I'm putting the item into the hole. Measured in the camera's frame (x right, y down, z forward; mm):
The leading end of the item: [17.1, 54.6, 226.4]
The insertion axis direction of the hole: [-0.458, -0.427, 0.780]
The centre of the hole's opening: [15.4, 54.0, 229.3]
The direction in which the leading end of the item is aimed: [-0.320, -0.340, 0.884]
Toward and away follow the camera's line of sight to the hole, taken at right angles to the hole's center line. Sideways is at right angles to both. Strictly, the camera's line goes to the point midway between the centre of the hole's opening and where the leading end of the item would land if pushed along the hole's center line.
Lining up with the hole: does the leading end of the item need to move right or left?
Left

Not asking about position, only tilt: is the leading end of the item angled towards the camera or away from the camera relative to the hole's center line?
Away

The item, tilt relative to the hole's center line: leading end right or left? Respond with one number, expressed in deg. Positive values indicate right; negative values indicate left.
3

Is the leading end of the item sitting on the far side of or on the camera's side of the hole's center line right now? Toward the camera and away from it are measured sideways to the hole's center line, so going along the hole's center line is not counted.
Camera's side
